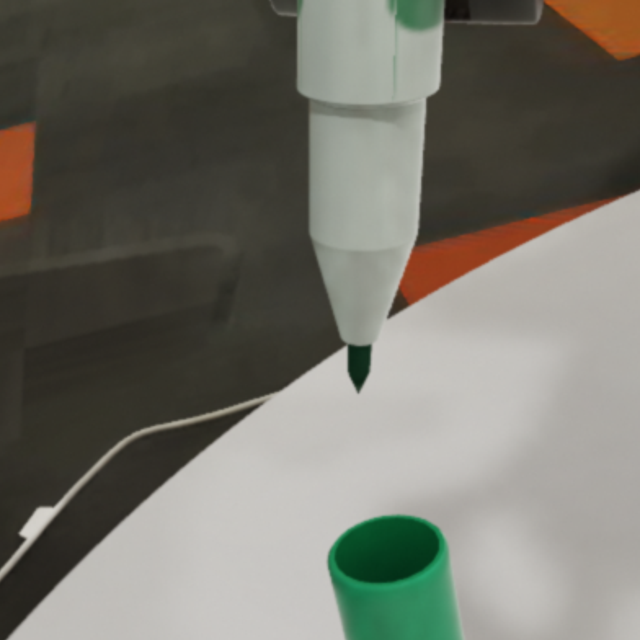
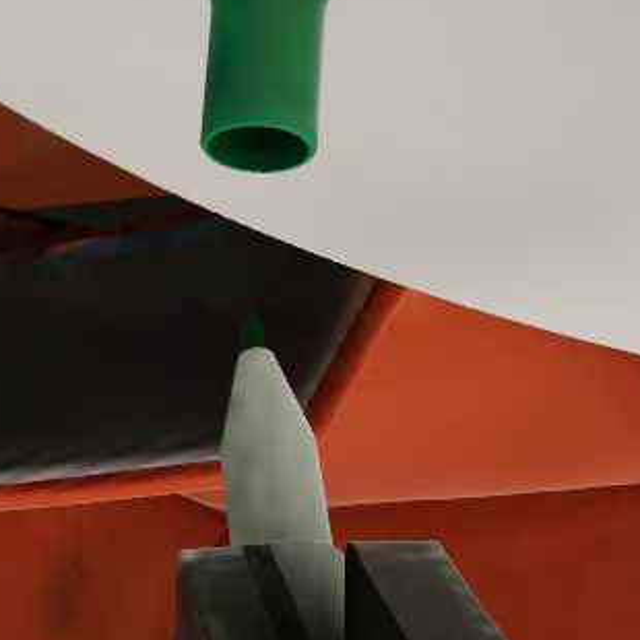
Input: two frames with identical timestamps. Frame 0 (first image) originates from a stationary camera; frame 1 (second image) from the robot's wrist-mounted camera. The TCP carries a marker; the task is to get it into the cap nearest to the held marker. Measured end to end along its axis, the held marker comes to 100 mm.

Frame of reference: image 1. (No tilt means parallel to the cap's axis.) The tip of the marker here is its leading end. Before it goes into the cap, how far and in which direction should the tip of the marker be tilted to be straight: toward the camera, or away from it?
3.3° away from the camera
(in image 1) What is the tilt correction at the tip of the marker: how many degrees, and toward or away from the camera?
3.3° away from the camera
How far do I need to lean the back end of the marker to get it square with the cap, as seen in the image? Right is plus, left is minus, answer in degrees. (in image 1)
-11.6°
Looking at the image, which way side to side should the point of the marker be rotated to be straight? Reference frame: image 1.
Right
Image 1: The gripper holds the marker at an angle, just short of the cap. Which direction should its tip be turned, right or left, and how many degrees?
Right, 11.6 degrees
